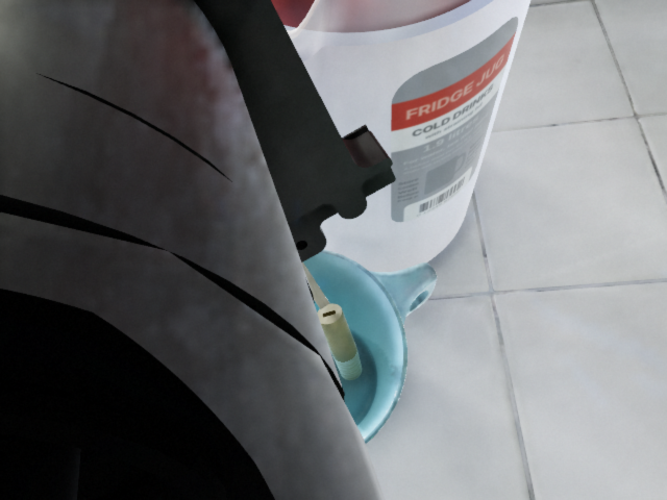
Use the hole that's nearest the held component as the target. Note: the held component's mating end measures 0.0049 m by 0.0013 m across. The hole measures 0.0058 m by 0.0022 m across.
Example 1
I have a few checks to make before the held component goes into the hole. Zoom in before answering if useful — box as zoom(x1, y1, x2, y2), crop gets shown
zoom(270, 240, 380, 350)
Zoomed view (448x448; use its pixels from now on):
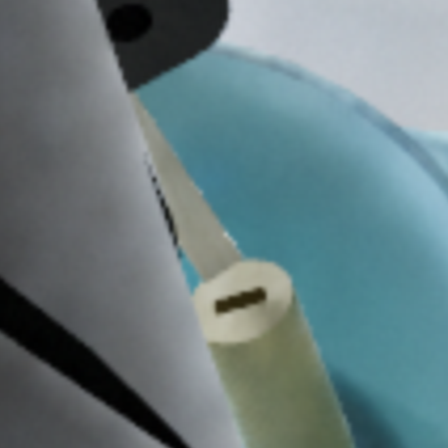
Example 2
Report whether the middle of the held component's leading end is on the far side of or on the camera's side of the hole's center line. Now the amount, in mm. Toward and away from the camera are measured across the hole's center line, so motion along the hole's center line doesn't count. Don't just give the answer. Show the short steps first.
Leading end at [222, 268], hole at [239, 300]
Gap along the axis ≈ 3.5 mm
Pushed straight in, it lands at [231, 290]
Its miss has a component of 12.9 px away from the camera
Scale that way ≈ 6.63 px/mm
Offset = 12.9 / 6.63 = 1.9 mm
Final answer: Far side, 1.9 mm
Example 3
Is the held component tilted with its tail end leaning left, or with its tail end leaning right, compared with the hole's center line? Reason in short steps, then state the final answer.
Leading end at [222, 268]
10 mm back along its center line: [177, 200]
If it were straight, that would be at [195, 204]
The difference has a component of 15.2 px left
At about 9.64 px/mm, that's 15.2 / 9.64 = 1.6 mm
Its tail end leans asin(1.6 / 10) = 9° that way, so its leading end points right
Final answer: Left
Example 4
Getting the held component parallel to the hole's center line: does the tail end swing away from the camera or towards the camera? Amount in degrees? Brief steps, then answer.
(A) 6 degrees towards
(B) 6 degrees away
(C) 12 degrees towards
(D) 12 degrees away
If it were straight, the held component would be seen about 46° from end-on
It's seen about 58° from end-on
Its tail end leans 58 - 46 = 12° away from the camera, so its leading end points towards the camera
Final answer: C
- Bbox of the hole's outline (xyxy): [212, 285, 267, 316]
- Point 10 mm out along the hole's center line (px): [213, 237]
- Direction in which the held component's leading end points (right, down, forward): [0.46, 0.76, 0.46]
